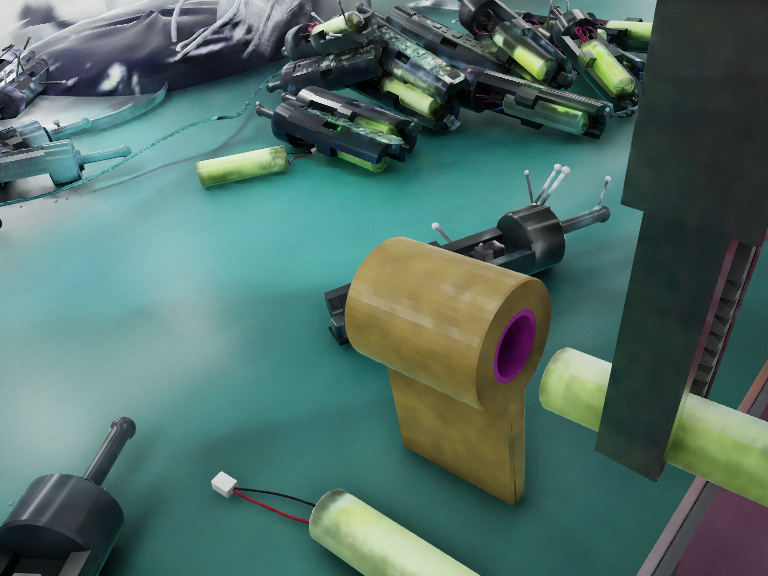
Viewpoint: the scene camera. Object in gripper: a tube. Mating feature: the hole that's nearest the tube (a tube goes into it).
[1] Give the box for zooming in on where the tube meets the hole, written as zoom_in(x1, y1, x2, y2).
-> zoom_in(388, 190, 768, 570)
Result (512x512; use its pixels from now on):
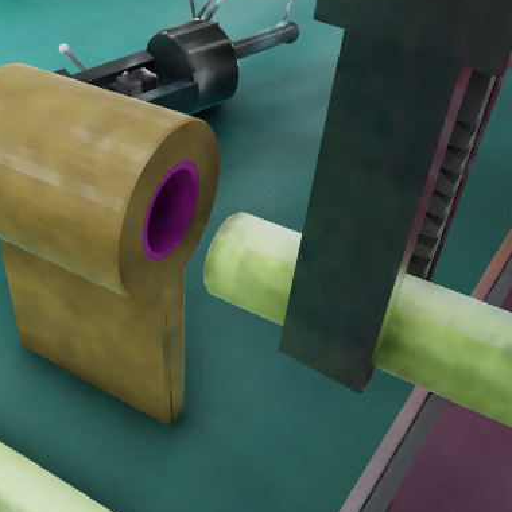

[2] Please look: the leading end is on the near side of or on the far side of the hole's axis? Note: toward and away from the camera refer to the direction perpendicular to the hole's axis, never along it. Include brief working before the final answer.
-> Leading end at (221, 250), hole at (172, 211)
Gap along the axis ≈ 10.1 mm
Pushed straight in, it lands at (169, 229)
Its miss has a component of 3.9 px to the far side
Scale that way ≈ 2.5 px/mm
Offset = 3.9 / 2.5 = 1.6 mm
Answer: Far side

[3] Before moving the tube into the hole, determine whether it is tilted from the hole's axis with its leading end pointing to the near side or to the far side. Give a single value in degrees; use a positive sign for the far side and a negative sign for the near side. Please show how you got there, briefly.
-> If it were straight, the tube would be seen about 69° from end-on
It's seen about 69° from end-on
Its back end leans 69 - 69 = 0°
Answer: 0
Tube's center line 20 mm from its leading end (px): (340, 299)
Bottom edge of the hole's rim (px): (155, 253)
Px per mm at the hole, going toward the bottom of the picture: 5.9
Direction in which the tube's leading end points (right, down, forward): [-0.75, -0.29, 0.59]
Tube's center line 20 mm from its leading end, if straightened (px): (340, 298)
